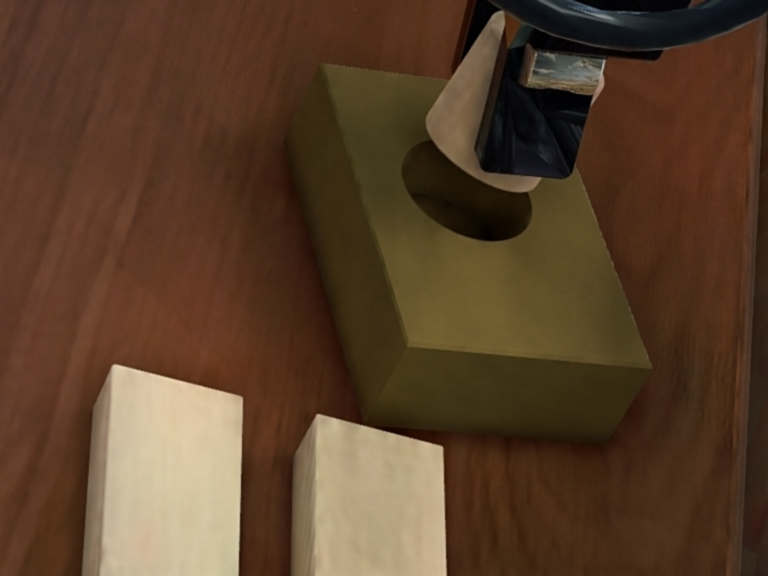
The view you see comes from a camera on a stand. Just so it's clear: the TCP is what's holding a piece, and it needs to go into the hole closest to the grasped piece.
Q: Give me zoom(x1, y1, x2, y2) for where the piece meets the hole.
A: zoom(340, 70, 600, 330)
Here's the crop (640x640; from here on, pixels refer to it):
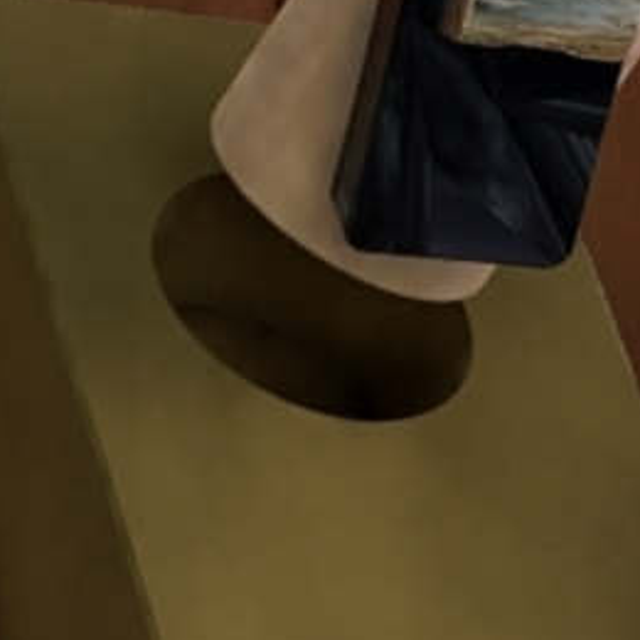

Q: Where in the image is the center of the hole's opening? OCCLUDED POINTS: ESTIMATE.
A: [312, 294]

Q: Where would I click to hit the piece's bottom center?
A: [347, 200]

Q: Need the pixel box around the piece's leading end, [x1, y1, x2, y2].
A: [209, 99, 483, 303]

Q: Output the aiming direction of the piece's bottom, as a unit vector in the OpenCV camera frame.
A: [-0.49, 0.75, 0.45]

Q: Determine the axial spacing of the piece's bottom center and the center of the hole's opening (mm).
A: 10

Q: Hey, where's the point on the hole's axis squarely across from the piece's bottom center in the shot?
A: [355, 213]

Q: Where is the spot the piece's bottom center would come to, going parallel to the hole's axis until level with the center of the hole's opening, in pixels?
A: [304, 281]

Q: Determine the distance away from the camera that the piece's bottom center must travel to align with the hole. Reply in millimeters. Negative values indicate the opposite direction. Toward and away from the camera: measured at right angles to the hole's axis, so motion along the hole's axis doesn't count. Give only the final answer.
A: -1

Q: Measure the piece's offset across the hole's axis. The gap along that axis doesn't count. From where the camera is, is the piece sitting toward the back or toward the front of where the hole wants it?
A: back

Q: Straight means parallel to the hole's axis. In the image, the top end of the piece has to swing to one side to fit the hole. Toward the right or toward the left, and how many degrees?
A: Toward the left, 5°

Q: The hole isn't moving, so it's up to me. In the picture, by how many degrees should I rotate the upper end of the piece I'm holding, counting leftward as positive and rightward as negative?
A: 5°

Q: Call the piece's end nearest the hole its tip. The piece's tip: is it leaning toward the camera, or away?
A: toward

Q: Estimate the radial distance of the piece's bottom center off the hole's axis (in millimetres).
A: 2
